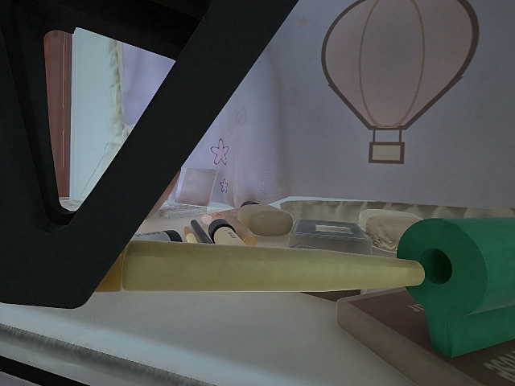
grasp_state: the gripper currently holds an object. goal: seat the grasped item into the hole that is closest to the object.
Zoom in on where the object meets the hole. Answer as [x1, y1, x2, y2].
[310, 160, 500, 350]
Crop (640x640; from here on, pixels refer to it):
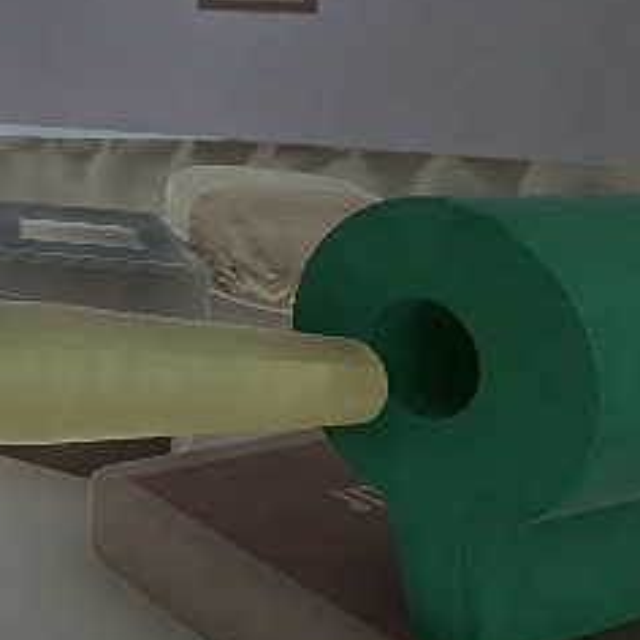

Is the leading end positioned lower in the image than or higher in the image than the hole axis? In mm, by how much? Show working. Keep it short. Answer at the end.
Leading end at (361, 380), hole at (422, 357)
Gap along the axis ≈ 6.0 mm
Pushed straight in, it lands at (408, 374)
Its miss has a component of 15.9 px toward the bottom of the picture
Scale that way ≈ 11.79 px/mm
Offset = 15.9 / 11.79 = 1.3 mm
Answer: lower, 1.3 mm

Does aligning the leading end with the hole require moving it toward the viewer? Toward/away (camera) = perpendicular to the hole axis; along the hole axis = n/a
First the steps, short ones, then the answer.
Leading end at (361, 380), hole at (422, 357)
Gap along the axis ≈ 6.0 mm
Pushed straight in, it lands at (408, 374)
Its miss has a component of 18.5 px away from the viewer
Scale that way ≈ 9.98 px/mm
Offset = 18.5 / 9.98 = 1.9 mm
Answer: yes

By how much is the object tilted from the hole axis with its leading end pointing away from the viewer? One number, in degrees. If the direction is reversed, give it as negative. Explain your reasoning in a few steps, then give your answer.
Leading end at (361, 380)
30 mm back along its center line: (67, 375)
If it were straight, that would be at (85, 413)
The difference has a component of 12.5 px away from the viewer
At about 7.72 px/mm, that's 12.5 / 7.72 = 1.6 mm
Its rear end leans asin(1.6 / 30) = 3° that way, so its leading end points toward the viewer
Answer: -3

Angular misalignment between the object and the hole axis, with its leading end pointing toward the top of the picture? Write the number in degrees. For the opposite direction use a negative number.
-6

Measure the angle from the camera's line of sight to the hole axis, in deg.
37°

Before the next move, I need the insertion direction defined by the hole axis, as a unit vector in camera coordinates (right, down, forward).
[0.92, 0.02, 0.39]

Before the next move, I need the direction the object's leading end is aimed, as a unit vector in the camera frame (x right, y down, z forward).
[0.95, 0.10, 0.31]
